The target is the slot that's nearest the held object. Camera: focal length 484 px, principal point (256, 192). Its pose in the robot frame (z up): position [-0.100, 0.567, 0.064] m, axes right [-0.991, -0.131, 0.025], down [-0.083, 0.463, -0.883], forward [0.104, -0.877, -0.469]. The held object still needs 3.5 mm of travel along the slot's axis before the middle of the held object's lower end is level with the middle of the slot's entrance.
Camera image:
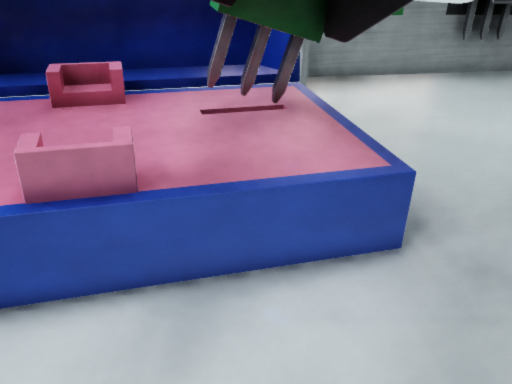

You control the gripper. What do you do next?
Tilt the held object's rear end 17° left and 2° to the near side, pivoting on its lower end. Shift the held object 2 mm to the near side. Then slide it straight in.
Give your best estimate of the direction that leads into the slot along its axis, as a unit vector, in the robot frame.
[0.00, 0.00, -1.00]
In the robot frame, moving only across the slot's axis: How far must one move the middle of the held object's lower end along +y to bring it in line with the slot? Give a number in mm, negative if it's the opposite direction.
+2
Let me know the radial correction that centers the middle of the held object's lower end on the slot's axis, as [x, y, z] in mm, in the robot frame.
[-0.8, 2.1, 0.0]
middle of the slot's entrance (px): (244, 109)
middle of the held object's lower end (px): (242, 95)
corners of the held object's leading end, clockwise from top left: (206, 85), (275, 102), (277, 104), (207, 87)
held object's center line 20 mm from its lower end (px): (265, 24)
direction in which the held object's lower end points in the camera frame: [-0.31, 0.86, 0.41]
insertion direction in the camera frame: [-0.03, 0.88, 0.47]
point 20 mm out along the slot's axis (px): (245, 36)
